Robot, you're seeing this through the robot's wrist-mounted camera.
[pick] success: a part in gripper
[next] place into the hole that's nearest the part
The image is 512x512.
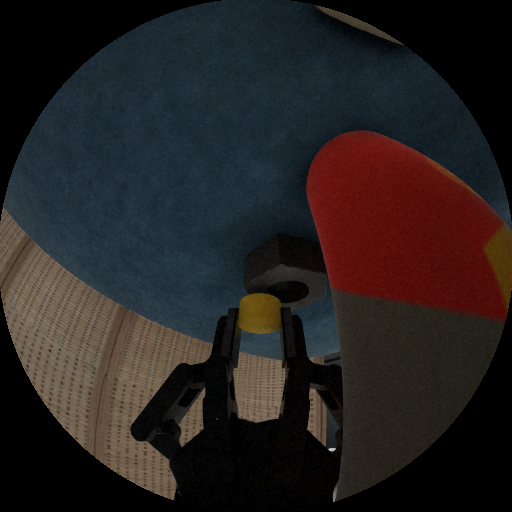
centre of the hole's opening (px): [287, 293]
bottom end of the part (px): [260, 303]
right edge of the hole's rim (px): [309, 292]
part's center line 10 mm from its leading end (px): [259, 315]
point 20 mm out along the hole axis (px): [288, 318]
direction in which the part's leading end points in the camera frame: [0.05, -0.72, 0.69]
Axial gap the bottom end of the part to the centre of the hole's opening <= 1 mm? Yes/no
no
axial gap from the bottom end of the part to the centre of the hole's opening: 5 mm
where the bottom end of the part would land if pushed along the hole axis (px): [260, 297]
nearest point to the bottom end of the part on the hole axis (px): [288, 299]
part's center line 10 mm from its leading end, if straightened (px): [259, 316]
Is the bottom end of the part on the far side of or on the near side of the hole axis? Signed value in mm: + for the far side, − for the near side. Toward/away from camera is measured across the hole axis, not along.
5
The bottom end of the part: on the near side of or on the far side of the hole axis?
far side
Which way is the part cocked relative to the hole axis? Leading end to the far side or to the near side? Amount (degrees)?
far side, 1 deg
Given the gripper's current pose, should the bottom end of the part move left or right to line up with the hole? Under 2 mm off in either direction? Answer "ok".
right
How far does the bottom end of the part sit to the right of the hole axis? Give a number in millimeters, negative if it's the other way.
-20
